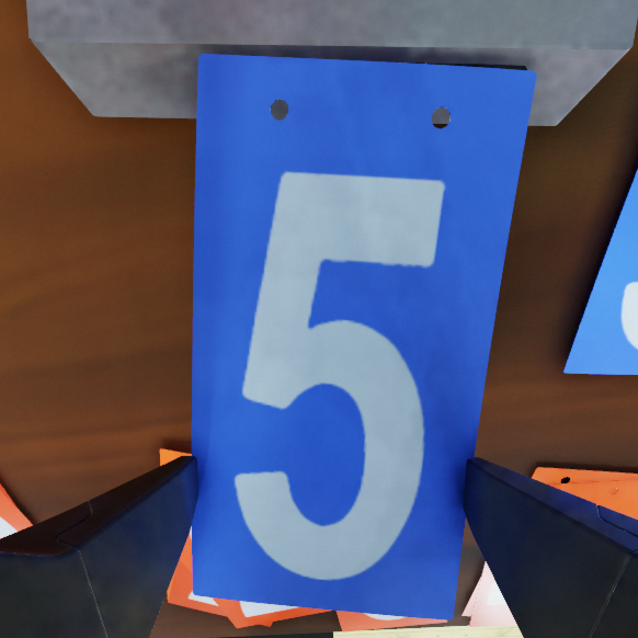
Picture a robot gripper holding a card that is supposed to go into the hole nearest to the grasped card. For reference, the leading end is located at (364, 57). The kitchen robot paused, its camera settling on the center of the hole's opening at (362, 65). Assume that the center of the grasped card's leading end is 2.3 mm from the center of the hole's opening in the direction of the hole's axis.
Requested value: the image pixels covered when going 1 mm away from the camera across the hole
3.3

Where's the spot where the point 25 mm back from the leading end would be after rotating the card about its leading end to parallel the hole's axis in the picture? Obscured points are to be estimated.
(356, 177)

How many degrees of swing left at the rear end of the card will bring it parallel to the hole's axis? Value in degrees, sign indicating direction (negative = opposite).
-1

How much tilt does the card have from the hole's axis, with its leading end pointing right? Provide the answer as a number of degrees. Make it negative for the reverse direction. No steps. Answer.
1

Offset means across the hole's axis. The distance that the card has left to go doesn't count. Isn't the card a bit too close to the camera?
Yes

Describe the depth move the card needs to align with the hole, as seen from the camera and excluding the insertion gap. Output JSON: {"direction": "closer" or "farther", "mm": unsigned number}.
{"direction": "farther", "mm": 6}
